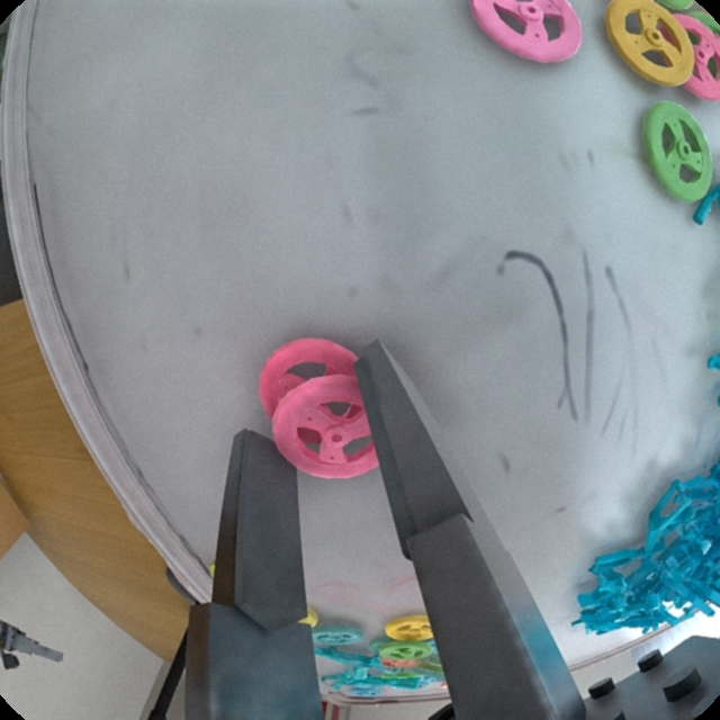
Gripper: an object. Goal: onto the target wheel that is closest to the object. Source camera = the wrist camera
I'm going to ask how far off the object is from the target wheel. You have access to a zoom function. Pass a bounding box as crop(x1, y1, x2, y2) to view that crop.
crop(150, 250, 450, 550)
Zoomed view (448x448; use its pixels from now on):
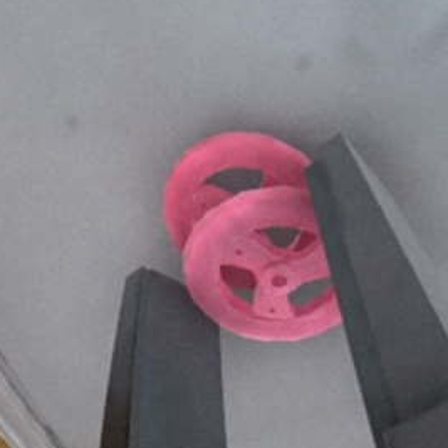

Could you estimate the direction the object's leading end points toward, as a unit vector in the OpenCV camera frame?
[-0.08, -0.47, 0.88]

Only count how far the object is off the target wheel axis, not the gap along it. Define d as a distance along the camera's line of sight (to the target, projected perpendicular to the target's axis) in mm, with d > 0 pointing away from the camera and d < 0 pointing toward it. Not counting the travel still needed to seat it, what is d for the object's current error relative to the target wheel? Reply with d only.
2

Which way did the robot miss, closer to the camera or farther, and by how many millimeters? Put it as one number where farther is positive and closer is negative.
+2 mm

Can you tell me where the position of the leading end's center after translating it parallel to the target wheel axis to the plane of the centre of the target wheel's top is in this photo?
(282, 246)

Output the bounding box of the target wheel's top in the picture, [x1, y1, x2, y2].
[161, 141, 330, 293]

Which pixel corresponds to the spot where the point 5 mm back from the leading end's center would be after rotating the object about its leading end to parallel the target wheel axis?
(273, 278)

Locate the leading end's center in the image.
(278, 261)

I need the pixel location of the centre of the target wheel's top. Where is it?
(243, 223)

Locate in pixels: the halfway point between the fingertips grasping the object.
(253, 244)

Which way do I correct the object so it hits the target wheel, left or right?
left

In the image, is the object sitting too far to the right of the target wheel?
Yes
